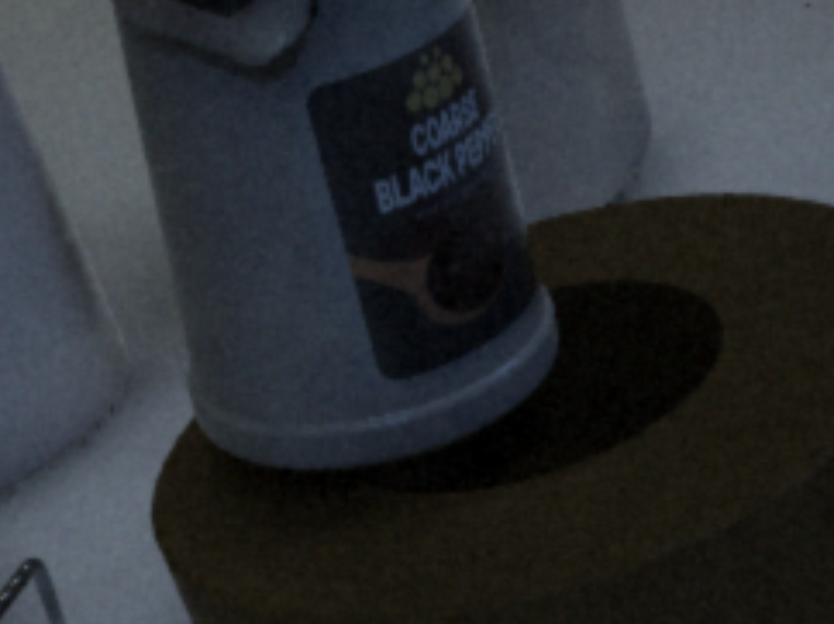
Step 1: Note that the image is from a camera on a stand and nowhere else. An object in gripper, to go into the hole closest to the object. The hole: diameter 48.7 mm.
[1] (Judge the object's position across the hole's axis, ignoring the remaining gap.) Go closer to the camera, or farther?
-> Closer.
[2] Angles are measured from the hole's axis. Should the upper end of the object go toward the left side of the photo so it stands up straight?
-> Yes
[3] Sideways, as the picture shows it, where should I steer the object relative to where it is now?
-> Further right
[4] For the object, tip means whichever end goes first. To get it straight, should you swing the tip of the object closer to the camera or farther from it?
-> closer
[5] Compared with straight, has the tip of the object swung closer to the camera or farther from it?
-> farther
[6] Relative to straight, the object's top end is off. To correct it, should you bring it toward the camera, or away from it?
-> away
